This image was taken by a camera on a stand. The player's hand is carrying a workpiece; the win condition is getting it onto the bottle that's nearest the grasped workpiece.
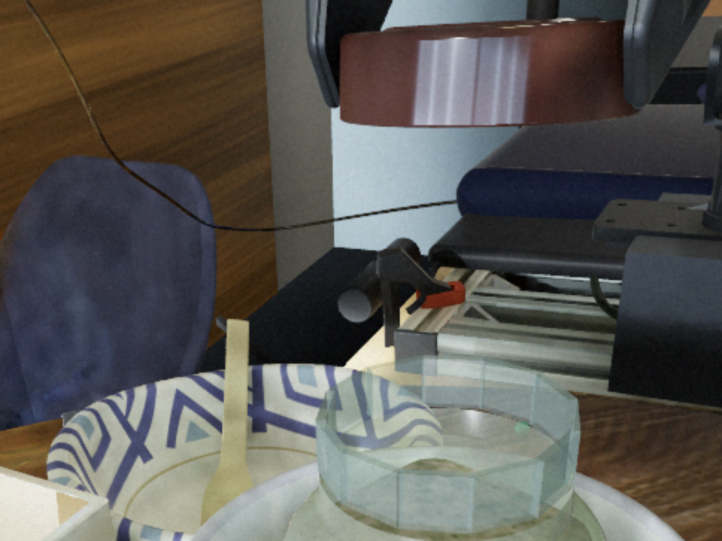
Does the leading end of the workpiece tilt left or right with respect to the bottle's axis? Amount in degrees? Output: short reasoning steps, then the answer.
Leading end at [485, 114]
10 mm back along its center line: [490, 42]
If it were straight, that would be at [489, 43]
The difference has a component of 0.9 px right
At about 6.99 px/mm, that's 0.9 / 6.99 = 0.1 mm
Its top leans asin(0.1 / 10) = 1° that way, so its leading end points left
Final answer: Left, 1 degree
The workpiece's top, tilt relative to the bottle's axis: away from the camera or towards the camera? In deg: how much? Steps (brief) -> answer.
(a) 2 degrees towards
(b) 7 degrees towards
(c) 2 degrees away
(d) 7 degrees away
Leading end at [485, 114]
10 mm back along its center line: [490, 42]
If it were straight, that would be at [489, 43]
The difference has a component of 1.3 px away from the camera
At about 1.04 px/mm, that's 1.3 / 1.04 = 1.2 mm
Its top leans asin(1.2 / 10) = 7° that way, so its leading end points towards the camera
Final answer: d
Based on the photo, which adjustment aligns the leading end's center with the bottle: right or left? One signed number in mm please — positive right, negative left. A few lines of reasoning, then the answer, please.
Leading end at [485, 114], bottle at [445, 409]
Gap along the axis ≈ 35.8 mm
Pushed straight on, it lands at [474, 332]
Its miss has a component of 25.6 px right
Scale that way ≈ 6.36 px/mm
Offset = 25.6 / 6.36 = 4.0 mm
Final answer: -4.0
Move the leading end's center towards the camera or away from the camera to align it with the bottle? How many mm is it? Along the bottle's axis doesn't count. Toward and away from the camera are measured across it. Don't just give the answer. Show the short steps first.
Leading end at [485, 114], bottle at [445, 409]
Gap along the axis ≈ 35.8 mm
Pushed straight on, it lands at [474, 332]
Its miss has a component of 76.1 px away from the camera
Scale that way ≈ 2.68 px/mm
Offset = 76.1 / 2.68 = 28.4 mm
Final answer: Towards, 28.4 mm
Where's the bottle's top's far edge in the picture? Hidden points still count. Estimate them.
[449, 354]
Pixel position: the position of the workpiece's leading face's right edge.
[642, 110]
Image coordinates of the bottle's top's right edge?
[582, 412]
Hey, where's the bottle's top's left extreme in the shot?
[316, 406]
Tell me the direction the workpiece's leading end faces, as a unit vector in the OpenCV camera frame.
[0.04, 0.90, 0.43]
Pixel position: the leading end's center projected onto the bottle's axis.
[454, 163]
